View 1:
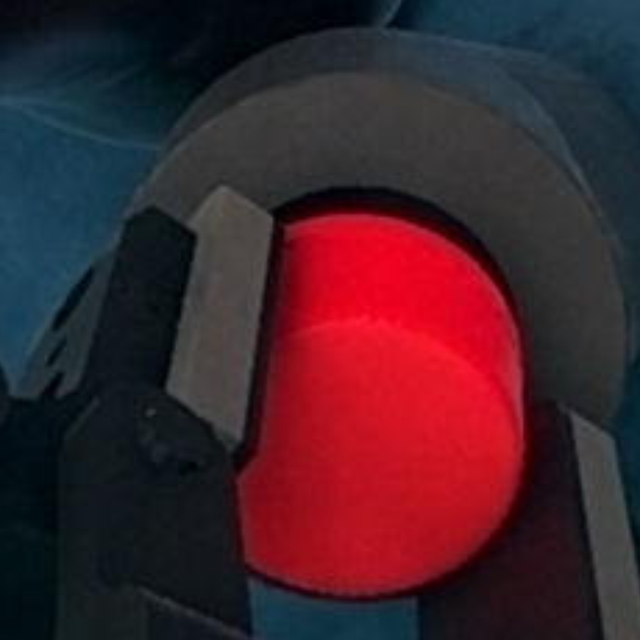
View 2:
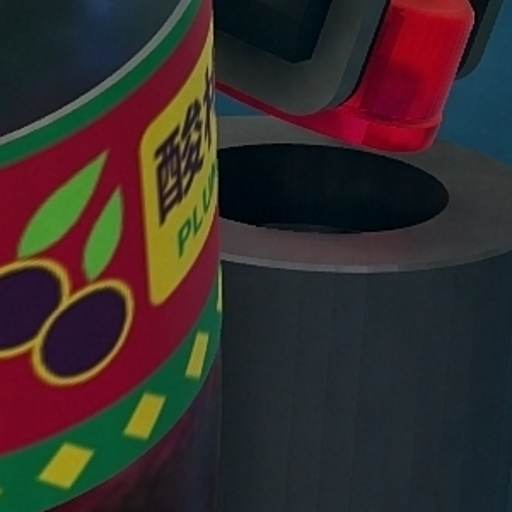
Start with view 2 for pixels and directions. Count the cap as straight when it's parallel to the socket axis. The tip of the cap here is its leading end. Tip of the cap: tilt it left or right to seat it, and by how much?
Right by 16°

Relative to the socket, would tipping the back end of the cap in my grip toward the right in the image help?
No

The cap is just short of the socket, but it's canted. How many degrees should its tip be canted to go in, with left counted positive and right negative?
-16°

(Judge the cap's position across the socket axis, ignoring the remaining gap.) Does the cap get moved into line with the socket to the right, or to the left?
right

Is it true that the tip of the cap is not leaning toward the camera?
No

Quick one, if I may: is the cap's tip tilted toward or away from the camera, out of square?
Toward

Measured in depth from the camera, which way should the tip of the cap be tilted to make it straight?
Away from the camera

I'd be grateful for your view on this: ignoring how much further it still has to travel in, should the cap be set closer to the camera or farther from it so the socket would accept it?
farther

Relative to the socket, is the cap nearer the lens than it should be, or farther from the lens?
Nearer
